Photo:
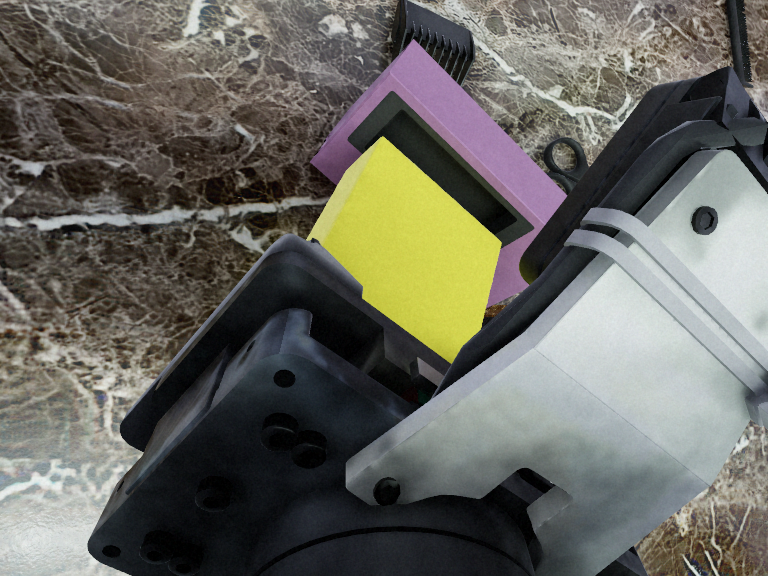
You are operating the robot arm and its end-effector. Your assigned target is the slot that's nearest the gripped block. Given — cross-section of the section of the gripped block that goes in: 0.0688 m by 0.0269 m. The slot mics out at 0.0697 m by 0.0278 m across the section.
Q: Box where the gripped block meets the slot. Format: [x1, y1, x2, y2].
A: [290, 40, 640, 390]
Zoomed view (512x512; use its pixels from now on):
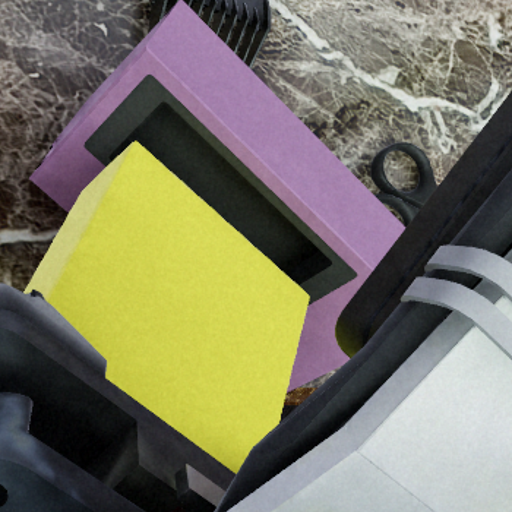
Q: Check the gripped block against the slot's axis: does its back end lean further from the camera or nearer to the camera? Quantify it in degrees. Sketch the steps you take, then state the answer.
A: If it were straight, the gripped block would be seen about 41° from end-on
It's seen about 43° from end-on
Its back end leans 43 - 41 = 2° further from the camera, so its leading end points nearer to the camera
=> further, 2°
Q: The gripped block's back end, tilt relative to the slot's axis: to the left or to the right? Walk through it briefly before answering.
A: Leading end at x=197, y=242
50 mm back along its center line: x=147, y=369
If it were straight, that would be at x=140, y=362
The difference has a component of 8.6 px to the right
At about 3.99 px/mm, that's 8.6 / 3.99 = 2.2 mm
Its back end leans asin(2.2 / 50) = 3° that way, so its leading end points to the left
=> right
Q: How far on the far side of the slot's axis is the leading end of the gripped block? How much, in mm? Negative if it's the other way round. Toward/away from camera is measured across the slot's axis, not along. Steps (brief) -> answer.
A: Leading end at x=197, y=242, slot at x=220, y=210
Gap along the axis ≈ 14.5 mm
Pushed straight in, it lands at x=210, y=214
Its miss has a component of 7.6 px further from the camera
Scale that way ≈ 2.67 px/mm
Offset = 7.6 / 2.67 = 2.8 mm
=> 2.8
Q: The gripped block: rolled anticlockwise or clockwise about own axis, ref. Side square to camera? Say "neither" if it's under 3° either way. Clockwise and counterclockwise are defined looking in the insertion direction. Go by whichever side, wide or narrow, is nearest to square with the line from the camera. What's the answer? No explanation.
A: clockwise
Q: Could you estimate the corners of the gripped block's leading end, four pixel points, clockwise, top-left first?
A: x=81, y=190, x=136, y=137, x=312, y=295, x=248, y=330
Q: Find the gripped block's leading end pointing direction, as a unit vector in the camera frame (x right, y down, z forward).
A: [0.30, -0.73, 0.61]
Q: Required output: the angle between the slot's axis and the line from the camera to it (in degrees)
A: 38°
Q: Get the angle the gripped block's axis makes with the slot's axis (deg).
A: 3°
